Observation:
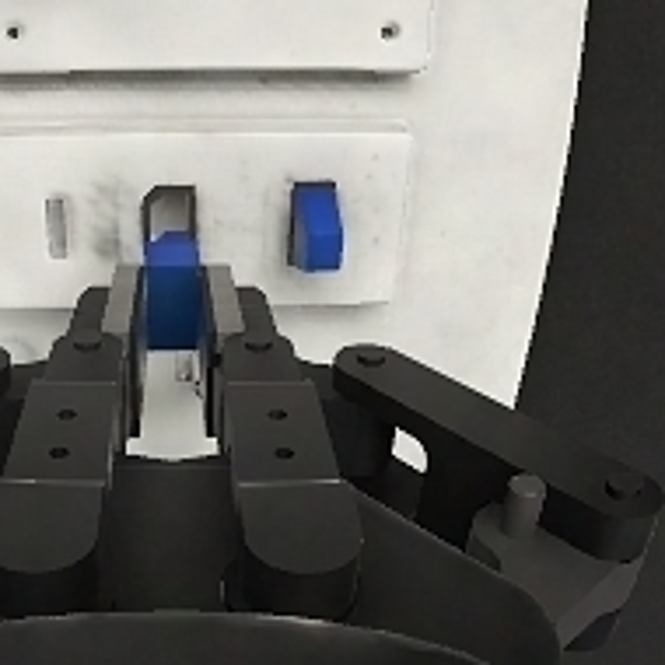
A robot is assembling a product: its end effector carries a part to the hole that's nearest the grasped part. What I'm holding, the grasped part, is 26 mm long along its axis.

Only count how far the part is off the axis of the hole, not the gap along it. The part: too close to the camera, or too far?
Too far
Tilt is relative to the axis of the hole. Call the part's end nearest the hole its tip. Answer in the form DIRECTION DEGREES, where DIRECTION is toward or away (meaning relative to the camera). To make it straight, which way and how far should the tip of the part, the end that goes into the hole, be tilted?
toward 4
